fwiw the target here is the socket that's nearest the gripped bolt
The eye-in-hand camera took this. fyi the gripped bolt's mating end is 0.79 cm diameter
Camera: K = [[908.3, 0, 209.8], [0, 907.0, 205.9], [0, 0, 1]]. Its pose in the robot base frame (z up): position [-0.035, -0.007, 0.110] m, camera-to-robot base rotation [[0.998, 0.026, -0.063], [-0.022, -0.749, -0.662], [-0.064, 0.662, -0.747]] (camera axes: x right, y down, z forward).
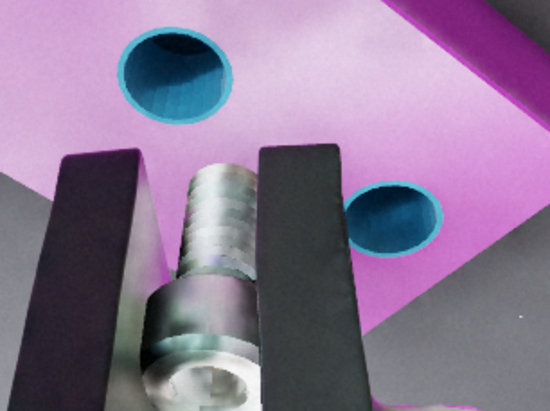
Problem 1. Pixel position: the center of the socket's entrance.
(174, 77)
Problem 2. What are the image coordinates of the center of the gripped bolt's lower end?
(227, 192)
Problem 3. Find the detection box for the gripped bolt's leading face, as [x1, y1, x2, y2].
[188, 163, 266, 219]
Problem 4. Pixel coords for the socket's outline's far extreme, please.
(171, 119)
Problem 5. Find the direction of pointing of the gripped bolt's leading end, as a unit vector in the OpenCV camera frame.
[0.08, -0.71, 0.70]
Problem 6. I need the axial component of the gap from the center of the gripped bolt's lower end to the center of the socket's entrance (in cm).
1.67
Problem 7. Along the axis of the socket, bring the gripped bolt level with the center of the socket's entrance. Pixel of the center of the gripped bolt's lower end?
(234, 97)
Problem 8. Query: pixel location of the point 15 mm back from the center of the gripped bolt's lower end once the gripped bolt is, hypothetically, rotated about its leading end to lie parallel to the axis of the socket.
(218, 302)
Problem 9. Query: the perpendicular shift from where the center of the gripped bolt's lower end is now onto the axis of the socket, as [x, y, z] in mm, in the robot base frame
[-6.7, 2.5, 0.0]
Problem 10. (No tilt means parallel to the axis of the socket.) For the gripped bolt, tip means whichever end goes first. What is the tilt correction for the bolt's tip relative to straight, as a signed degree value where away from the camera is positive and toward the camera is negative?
+4°
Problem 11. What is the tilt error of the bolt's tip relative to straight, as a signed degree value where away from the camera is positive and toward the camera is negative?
-4°
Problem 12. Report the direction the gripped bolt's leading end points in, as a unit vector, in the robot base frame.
[0.02, 0.06, -1.00]
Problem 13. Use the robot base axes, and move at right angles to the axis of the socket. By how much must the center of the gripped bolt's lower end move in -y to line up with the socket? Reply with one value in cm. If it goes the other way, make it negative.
-0.25
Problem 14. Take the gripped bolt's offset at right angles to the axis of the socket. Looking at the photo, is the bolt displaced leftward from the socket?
No
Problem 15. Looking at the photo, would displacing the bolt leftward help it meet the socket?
Yes
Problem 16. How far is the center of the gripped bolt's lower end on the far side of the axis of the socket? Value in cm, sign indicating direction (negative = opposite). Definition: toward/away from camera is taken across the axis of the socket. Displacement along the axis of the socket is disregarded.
0.16
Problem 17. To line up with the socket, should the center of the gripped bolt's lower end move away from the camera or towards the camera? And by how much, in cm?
0.16 cm towards
